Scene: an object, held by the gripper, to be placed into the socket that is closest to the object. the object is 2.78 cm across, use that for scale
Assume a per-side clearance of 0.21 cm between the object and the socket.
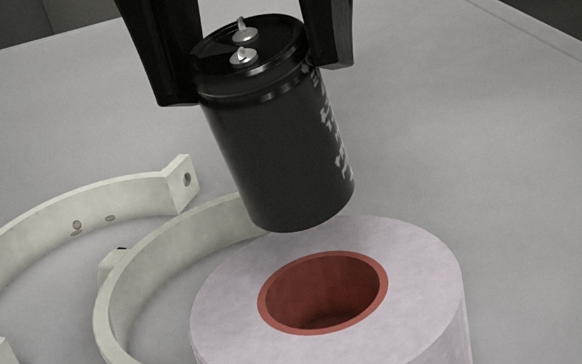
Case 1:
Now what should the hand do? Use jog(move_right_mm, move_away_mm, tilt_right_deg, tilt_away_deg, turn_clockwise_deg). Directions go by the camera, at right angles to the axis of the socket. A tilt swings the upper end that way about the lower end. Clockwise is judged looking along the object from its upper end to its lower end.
jog(-0.5, 3.7, 6, 7, 0)
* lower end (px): (302, 198)
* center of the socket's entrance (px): (322, 290)
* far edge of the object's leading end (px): (294, 167)
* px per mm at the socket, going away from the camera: 2.2
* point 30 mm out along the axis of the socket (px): (299, 197)
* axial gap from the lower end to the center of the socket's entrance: 31.8 mm
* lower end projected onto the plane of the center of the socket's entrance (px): (325, 297)
